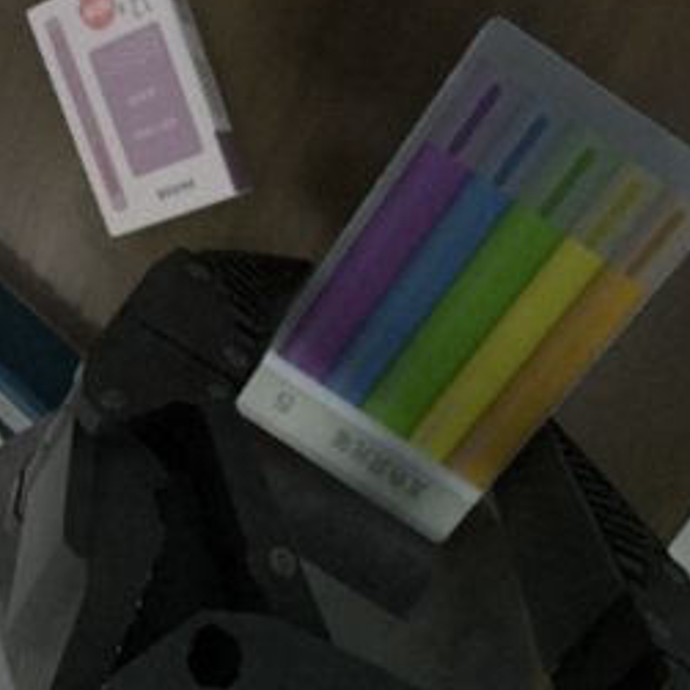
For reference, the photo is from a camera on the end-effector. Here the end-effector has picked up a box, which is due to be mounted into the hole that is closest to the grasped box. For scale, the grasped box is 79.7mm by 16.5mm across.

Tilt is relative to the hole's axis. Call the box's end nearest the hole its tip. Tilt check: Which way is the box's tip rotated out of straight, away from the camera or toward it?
The tip is rotated 5° toward the camera.
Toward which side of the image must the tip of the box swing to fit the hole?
Right
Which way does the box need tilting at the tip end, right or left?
Right
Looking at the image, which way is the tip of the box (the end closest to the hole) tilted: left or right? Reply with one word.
left
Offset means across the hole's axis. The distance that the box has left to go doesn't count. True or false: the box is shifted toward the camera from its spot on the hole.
False
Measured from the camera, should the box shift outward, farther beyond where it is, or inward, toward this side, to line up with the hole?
Inward
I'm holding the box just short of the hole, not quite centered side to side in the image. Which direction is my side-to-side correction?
Leftward.
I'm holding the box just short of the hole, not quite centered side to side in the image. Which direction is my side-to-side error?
Rightward.
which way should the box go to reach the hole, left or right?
left
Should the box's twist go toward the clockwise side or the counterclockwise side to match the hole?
clockwise
